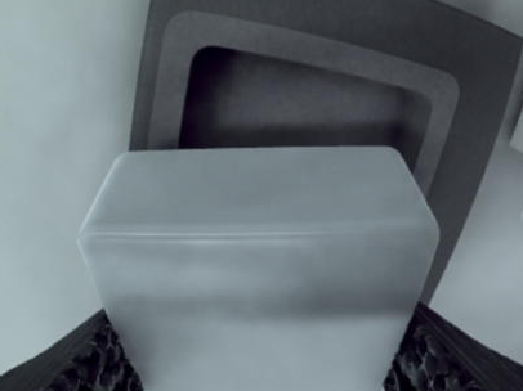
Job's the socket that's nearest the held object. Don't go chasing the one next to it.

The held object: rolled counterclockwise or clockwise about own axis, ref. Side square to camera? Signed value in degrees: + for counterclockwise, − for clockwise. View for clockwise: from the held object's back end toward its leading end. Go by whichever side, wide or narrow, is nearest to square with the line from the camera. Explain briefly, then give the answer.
Across its leading end, its midline runs from (137, 258) to (383, 253)
Square to the camera, that would run from (137, 257) to (382, 254)
So it's rolled about 1° counterclockwise
Answer: 1
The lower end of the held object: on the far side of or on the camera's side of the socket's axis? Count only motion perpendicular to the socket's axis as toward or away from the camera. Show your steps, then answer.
Leading end at (260, 257), socket at (296, 189)
Gap along the axis ≈ 9.1 mm
Pushed straight in, it lands at (255, 238)
Its miss has a component of 32.8 px away from the camera
Scale that way ≈ 3.53 px/mm
Offset = 32.8 / 3.53 = 9.3 mm
Answer: far side
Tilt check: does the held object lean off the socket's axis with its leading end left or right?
right
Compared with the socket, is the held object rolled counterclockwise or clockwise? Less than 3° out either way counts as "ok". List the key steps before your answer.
Across its leading end, its midline runs from (137, 258) to (383, 253)
Matched to the socket, that would run from (135, 236) to (375, 273)
So it's rolled about 14° counterclockwise
Answer: counterclockwise
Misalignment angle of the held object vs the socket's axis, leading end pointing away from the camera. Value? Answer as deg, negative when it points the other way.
-9
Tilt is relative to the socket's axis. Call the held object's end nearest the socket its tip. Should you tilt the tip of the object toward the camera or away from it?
away
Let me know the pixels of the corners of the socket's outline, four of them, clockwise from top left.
(194, 42), (436, 96), (367, 294), (160, 276)
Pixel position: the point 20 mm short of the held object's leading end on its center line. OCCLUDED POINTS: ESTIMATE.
(261, 326)
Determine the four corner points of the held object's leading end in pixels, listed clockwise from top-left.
(110, 151), (405, 145), (364, 326), (160, 330)
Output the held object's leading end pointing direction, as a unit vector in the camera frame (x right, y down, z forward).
[-0.01, -0.56, 0.83]
